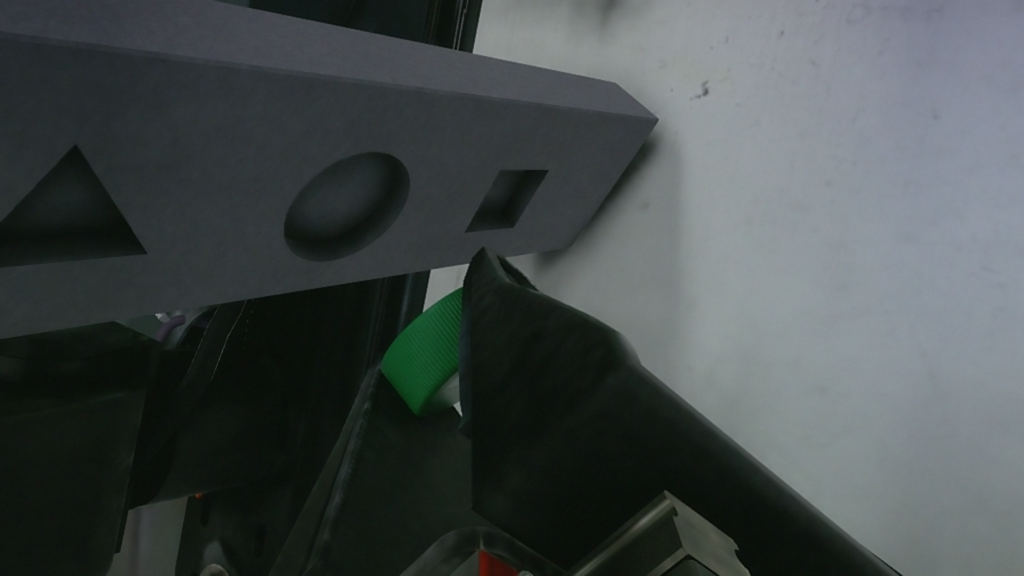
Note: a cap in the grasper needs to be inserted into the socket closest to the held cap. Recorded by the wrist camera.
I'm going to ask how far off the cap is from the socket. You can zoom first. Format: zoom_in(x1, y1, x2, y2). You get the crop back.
zoom_in(180, 120, 560, 500)
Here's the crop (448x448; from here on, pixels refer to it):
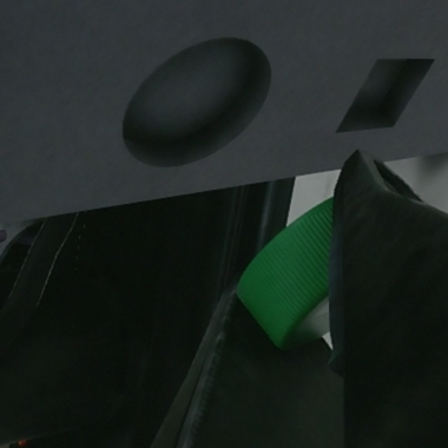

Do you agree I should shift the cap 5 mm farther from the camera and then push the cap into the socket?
Not yet. Tilt the cap's back end 7° closer to the camera, pivoting on its leading end. Then make that move, and push it straight in.

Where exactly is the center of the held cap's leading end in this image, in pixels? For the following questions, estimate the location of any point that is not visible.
(306, 244)

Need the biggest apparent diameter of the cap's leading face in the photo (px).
169

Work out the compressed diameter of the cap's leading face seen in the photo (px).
49

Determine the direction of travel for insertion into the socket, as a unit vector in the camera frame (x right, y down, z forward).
[-0.61, -0.69, 0.39]

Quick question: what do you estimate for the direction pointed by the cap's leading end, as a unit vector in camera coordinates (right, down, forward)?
[-0.63, -0.73, 0.27]

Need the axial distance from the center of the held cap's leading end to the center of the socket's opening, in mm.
41

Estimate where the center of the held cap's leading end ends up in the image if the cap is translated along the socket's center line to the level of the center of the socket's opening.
(189, 97)

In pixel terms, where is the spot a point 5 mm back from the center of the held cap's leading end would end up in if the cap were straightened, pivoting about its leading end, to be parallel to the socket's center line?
(323, 264)
